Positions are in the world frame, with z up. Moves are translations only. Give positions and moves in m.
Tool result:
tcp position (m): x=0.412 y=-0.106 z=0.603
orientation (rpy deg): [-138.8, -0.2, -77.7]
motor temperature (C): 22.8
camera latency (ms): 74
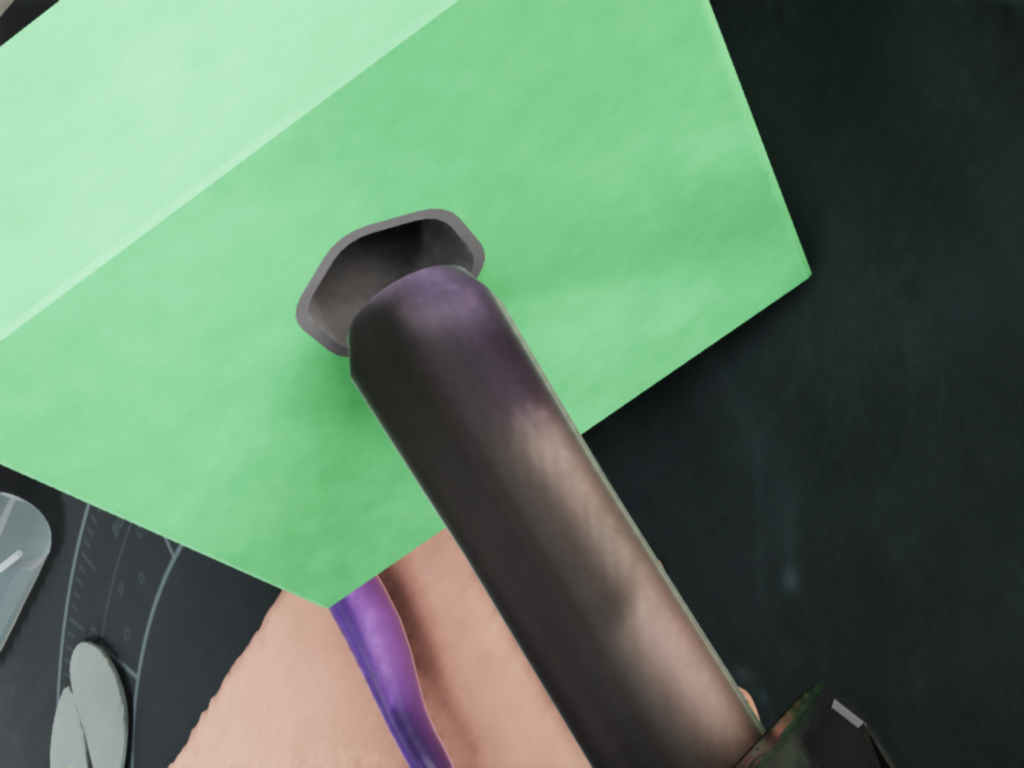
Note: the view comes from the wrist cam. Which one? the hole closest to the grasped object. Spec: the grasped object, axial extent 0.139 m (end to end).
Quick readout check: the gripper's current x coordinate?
0.412 m
